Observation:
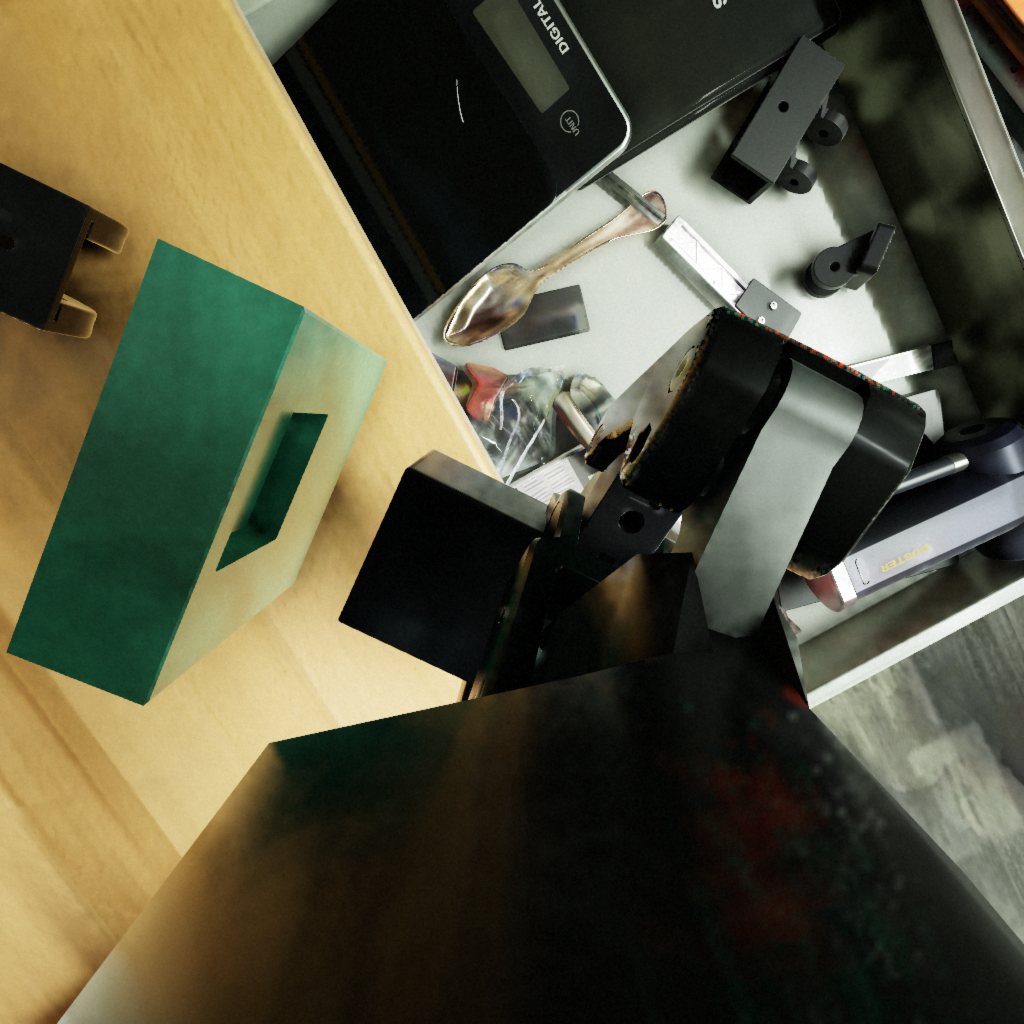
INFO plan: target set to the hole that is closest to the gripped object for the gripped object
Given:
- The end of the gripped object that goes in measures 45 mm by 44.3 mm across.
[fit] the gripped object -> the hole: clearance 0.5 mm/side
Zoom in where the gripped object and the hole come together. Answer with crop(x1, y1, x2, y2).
crop(170, 280, 640, 750)
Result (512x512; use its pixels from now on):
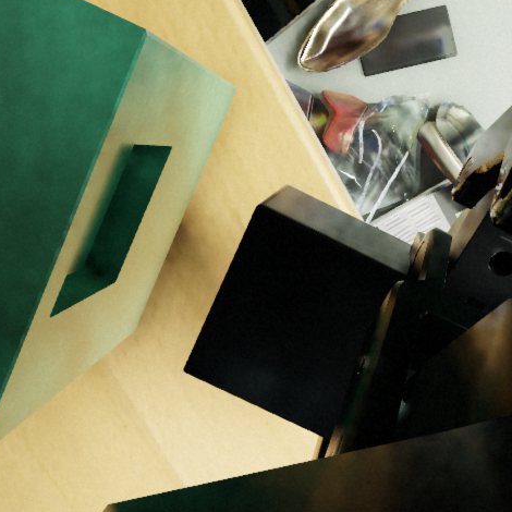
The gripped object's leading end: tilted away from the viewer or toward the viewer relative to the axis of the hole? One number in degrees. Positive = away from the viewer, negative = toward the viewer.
0
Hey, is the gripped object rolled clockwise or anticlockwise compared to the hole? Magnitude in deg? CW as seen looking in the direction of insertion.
Anticlockwise, 4°
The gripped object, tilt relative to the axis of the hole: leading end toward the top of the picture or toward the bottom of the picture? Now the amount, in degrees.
Up, 1°
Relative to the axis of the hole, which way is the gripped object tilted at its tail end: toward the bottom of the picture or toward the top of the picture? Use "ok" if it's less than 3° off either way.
ok
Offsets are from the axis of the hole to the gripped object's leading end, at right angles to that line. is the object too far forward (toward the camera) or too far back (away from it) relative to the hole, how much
too far forward, 9.3 mm
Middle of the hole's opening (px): [117, 222]
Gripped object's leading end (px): [237, 267]
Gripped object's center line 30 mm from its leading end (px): [342, 315]
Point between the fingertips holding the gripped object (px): [406, 341]
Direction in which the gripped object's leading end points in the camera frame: [-0.90, -0.43, -0.09]
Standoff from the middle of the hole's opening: 34.4 mm
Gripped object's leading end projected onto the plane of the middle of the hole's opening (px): [111, 212]
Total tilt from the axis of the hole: 1°
